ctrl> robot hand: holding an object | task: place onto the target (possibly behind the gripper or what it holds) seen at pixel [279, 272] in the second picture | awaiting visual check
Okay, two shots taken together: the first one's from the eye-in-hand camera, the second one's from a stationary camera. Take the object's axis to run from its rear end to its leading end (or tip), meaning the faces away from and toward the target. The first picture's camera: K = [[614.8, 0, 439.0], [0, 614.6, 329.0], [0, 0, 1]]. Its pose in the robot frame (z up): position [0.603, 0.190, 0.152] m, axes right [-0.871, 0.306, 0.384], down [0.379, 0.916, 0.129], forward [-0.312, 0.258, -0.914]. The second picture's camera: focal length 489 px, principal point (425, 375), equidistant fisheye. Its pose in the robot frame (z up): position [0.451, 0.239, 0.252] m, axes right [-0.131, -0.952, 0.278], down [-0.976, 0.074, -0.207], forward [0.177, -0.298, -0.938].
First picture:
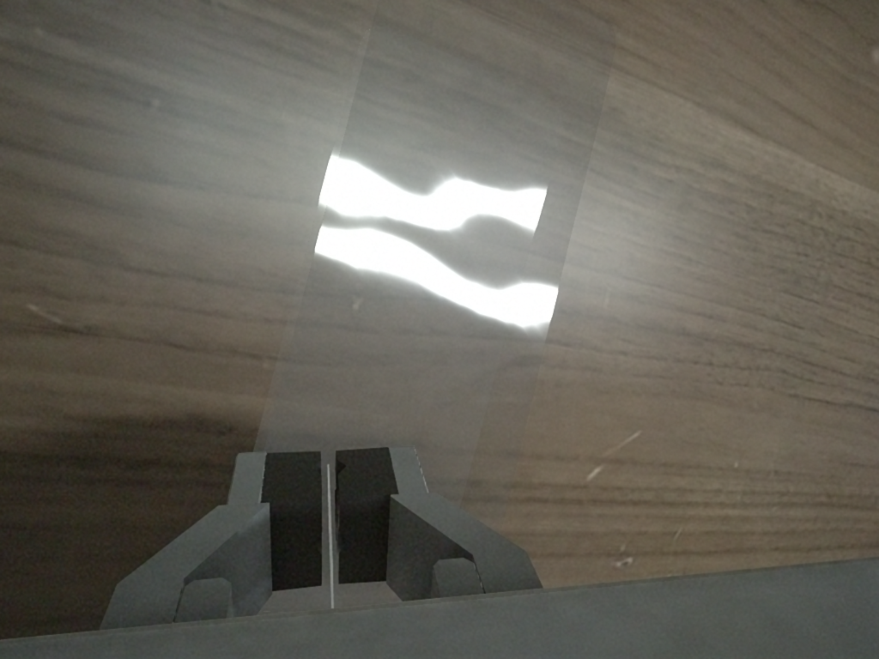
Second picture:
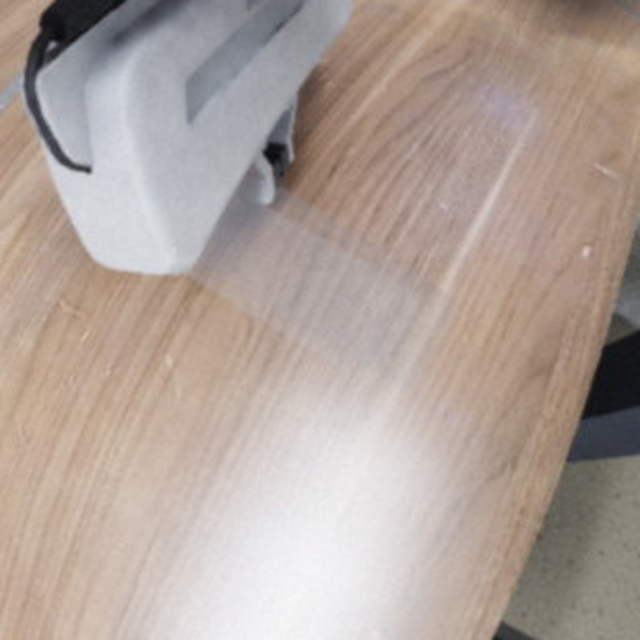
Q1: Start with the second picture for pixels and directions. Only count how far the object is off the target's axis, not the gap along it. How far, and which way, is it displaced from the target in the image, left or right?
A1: 18 mm right

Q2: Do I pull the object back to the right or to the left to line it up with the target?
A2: left

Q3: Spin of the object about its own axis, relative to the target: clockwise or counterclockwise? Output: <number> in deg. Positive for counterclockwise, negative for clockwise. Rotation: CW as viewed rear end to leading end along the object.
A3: -0.7

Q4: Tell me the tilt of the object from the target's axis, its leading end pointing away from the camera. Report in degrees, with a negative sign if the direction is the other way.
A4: +1.2

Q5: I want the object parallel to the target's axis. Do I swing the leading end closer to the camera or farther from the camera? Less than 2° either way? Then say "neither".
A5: neither

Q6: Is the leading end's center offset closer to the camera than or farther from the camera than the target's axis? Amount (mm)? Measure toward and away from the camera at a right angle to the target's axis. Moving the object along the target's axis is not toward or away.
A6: 6 mm closer

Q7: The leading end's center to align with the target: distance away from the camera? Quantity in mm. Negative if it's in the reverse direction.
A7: +6

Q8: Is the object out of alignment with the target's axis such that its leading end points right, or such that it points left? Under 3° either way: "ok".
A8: Left

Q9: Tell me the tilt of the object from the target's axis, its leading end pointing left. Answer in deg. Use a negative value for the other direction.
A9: +4.2

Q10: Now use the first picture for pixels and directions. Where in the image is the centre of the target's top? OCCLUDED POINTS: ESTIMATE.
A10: (405, 350)

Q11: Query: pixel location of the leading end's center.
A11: (442, 285)

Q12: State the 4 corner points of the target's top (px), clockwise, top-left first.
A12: (363, 13), (577, 111), (439, 630), (207, 624)

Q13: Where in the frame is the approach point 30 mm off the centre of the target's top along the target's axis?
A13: (450, 372)

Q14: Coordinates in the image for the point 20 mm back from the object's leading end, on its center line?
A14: (481, 284)

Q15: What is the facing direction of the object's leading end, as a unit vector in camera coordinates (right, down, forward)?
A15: [-0.39, -0.05, 0.92]

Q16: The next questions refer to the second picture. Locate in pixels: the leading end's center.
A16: (313, 267)

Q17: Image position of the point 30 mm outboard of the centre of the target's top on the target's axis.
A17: (280, 247)

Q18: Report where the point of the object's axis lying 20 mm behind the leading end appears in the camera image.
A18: (319, 251)

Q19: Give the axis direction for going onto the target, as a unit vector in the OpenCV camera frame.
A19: [-0.28, 0.21, 0.94]

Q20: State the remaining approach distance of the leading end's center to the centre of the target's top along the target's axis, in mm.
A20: 21 mm

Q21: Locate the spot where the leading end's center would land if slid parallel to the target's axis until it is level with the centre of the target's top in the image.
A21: (310, 283)

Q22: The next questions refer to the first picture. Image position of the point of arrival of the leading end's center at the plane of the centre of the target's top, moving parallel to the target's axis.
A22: (410, 280)
